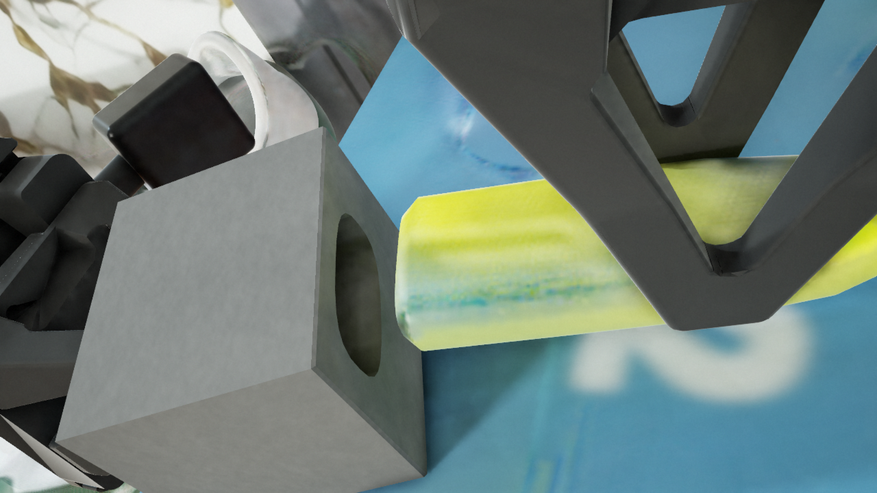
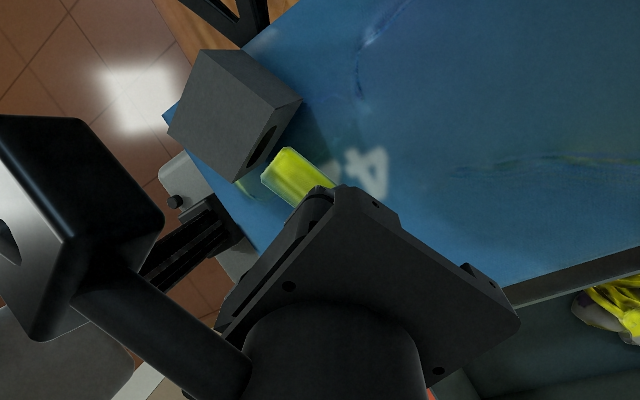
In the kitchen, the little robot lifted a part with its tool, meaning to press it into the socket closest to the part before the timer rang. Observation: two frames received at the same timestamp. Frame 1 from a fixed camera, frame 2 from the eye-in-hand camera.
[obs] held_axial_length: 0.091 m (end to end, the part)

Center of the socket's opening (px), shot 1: (359, 291)
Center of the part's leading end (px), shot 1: (404, 274)
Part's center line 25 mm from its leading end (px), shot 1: (554, 256)
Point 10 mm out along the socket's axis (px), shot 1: (412, 275)
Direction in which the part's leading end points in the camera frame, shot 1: [-0.97, 0.12, 0.20]
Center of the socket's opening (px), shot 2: (261, 147)
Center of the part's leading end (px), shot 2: (271, 161)
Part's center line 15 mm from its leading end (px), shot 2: (292, 178)
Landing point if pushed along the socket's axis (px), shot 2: (257, 150)
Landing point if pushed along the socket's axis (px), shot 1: (351, 290)
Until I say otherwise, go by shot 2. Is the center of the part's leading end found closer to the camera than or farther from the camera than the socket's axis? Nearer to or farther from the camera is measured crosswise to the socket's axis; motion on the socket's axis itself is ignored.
Closer
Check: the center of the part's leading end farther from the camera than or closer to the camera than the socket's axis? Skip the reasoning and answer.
Closer
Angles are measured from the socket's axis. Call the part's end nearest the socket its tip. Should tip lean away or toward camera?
away
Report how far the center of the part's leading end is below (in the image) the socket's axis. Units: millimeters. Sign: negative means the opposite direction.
3
